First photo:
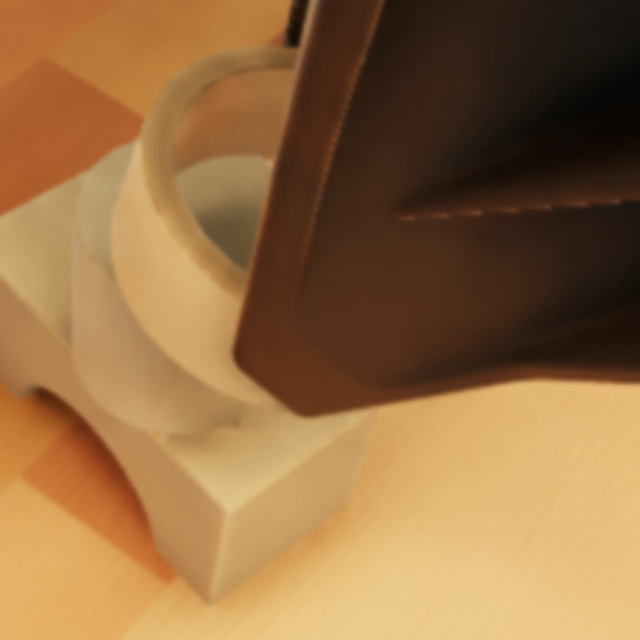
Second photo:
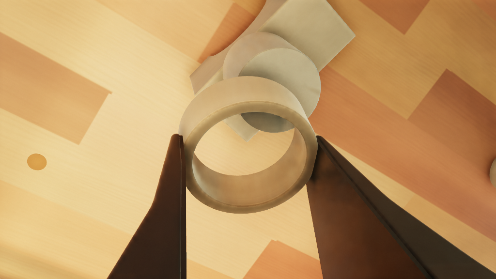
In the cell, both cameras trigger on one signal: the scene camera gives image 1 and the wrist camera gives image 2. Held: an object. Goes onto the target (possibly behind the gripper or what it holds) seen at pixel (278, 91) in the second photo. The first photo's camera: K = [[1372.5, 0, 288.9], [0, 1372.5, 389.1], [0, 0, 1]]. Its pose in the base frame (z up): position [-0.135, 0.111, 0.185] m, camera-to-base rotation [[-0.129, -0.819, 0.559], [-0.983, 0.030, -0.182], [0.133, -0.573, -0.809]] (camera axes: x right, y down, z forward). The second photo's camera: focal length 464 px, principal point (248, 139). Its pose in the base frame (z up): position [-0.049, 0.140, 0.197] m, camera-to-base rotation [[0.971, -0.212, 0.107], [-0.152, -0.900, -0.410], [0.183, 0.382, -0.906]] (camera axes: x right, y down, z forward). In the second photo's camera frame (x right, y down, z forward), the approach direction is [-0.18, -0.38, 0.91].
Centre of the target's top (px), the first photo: (190, 214)
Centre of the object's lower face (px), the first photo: (280, 266)
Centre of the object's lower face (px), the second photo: (242, 133)
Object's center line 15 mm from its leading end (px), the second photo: (250, 162)
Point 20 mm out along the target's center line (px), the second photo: (295, 112)
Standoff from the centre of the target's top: 7 mm
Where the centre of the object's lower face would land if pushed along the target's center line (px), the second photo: (239, 125)
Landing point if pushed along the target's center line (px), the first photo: (273, 304)

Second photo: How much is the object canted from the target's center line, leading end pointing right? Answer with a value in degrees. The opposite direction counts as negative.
+1.6

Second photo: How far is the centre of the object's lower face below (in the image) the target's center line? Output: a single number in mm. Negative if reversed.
+11

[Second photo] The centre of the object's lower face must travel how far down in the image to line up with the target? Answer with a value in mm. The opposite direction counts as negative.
-11

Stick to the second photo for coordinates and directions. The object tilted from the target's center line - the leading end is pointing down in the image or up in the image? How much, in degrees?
Up, 11.1°

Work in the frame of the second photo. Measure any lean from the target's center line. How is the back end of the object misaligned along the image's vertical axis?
Tilted down

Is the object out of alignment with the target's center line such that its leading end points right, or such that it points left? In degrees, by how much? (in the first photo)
Left, 11.2°
